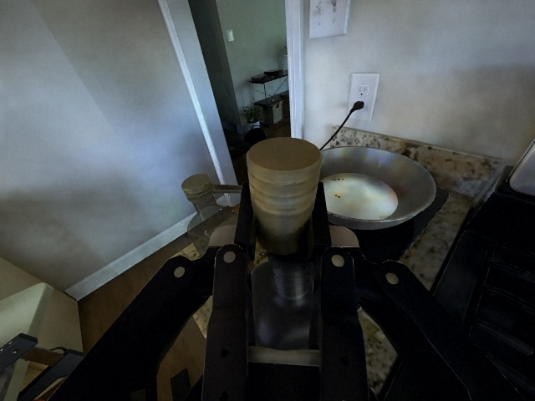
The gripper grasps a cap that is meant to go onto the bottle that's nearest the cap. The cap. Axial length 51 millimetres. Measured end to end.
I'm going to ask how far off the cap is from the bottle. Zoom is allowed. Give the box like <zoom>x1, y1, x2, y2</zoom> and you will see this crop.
<zoom>180, 130, 350, 300</zoom>
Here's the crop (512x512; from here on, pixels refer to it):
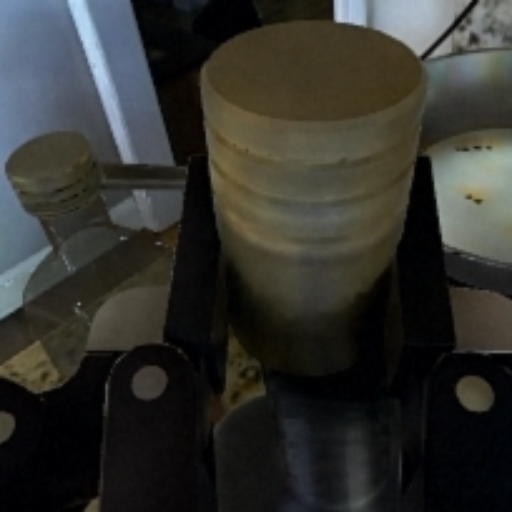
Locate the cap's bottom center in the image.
(306, 309)
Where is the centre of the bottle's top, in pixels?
(323, 323)
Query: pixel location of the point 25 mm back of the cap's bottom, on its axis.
(309, 210)
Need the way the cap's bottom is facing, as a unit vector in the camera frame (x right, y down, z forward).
[0.03, 0.76, 0.65]
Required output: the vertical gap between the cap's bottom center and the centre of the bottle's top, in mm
7.5
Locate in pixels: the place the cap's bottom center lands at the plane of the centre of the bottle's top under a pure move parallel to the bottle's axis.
(309, 333)
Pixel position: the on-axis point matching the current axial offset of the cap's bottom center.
(321, 299)
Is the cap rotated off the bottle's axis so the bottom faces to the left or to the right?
left
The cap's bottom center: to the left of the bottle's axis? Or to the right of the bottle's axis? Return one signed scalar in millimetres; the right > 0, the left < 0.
-3.0
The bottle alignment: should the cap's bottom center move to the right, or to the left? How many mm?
3.0 mm right
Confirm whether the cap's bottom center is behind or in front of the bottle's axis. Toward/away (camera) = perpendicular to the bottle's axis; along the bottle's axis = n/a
in front
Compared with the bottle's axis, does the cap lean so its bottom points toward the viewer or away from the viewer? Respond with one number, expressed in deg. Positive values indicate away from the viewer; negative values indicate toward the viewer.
0
